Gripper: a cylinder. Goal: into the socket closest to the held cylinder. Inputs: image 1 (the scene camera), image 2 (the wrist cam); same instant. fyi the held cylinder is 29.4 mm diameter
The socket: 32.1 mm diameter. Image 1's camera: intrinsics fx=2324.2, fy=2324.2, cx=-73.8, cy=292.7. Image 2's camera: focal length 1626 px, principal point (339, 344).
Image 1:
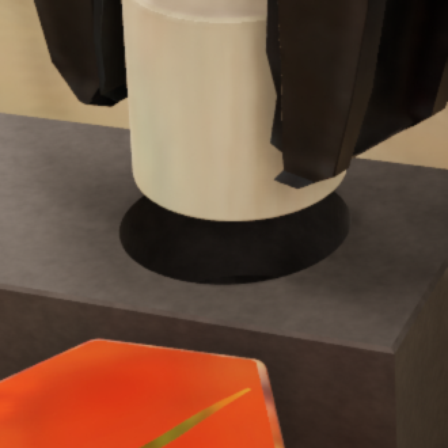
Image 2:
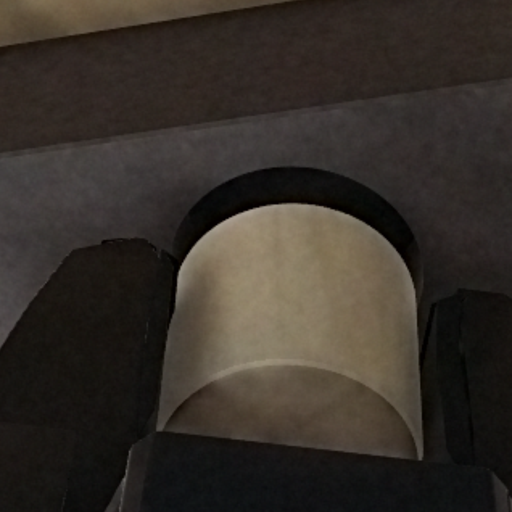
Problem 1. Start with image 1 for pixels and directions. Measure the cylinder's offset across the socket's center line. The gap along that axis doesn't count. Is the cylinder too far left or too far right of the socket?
right
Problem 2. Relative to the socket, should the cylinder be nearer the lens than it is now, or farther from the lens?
Nearer
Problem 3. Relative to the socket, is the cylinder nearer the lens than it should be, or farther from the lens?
Farther
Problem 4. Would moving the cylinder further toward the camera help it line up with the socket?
Yes
